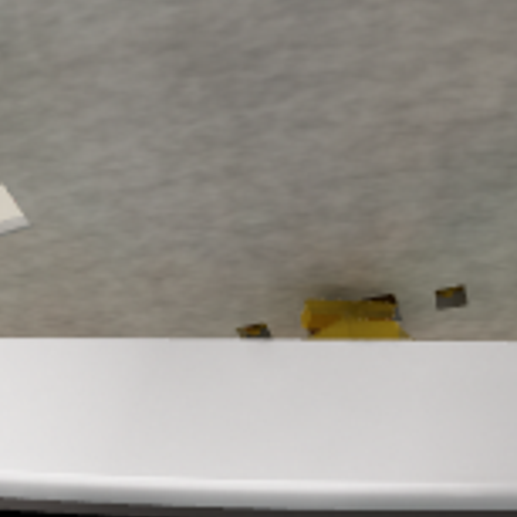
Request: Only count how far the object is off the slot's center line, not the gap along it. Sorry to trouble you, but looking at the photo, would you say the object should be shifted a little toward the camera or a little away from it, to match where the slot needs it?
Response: away
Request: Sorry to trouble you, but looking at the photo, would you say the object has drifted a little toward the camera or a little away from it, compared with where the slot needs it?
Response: toward
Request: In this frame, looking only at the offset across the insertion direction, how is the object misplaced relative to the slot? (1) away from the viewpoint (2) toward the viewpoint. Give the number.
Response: 2
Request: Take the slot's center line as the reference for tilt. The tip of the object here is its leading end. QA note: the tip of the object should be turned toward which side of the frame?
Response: Right
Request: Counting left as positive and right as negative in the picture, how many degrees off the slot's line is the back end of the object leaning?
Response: -6°
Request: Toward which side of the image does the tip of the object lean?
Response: Left
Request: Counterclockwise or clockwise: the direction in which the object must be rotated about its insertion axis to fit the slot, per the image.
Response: counterclockwise
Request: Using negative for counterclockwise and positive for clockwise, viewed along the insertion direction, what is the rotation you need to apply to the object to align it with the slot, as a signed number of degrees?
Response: -28°
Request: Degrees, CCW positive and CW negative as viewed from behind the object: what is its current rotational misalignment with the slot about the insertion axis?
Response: -28°
